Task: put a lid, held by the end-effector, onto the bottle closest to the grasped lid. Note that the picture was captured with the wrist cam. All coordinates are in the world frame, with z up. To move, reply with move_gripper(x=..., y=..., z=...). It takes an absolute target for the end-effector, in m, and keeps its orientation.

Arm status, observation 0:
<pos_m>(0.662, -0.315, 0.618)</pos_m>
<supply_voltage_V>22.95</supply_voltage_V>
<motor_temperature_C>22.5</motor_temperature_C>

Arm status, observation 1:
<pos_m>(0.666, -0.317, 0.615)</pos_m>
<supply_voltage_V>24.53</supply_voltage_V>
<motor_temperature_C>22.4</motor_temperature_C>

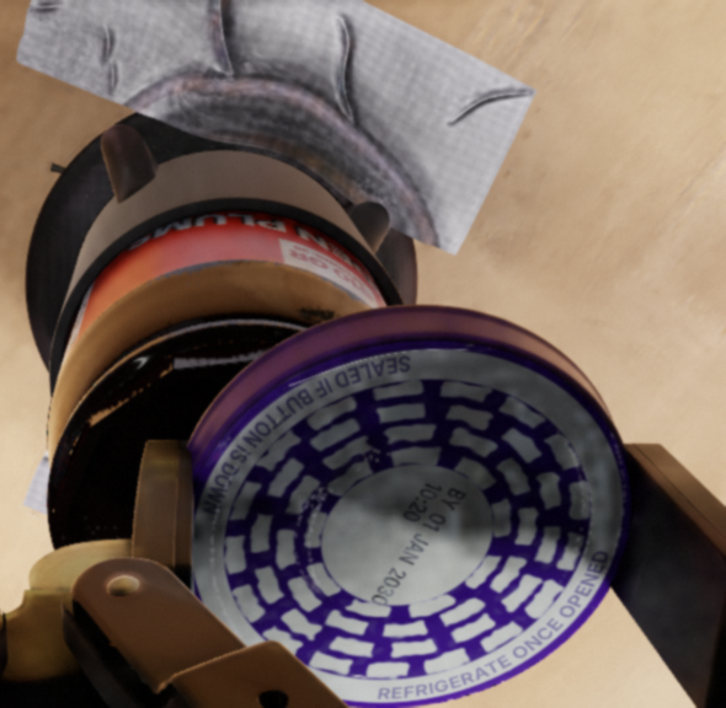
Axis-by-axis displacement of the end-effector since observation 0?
(0.004, -0.002, -0.003)

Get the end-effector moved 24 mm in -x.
move_gripper(x=0.642, y=-0.317, z=0.615)

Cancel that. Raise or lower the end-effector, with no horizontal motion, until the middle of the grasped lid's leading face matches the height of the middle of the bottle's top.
move_gripper(x=0.666, y=-0.317, z=0.609)
